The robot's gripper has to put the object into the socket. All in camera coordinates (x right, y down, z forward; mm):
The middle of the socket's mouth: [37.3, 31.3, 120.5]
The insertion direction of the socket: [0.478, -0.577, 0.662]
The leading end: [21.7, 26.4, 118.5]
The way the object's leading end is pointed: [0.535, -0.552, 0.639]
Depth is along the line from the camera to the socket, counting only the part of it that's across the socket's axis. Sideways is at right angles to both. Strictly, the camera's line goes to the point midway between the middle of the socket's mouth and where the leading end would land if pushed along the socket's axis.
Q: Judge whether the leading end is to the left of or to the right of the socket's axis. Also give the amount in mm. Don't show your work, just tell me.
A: 15 mm left

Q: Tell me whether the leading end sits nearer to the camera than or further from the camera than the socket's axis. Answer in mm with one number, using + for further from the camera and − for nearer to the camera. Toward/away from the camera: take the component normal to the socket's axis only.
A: -4

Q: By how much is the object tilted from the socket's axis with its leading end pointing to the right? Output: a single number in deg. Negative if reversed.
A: +3.8
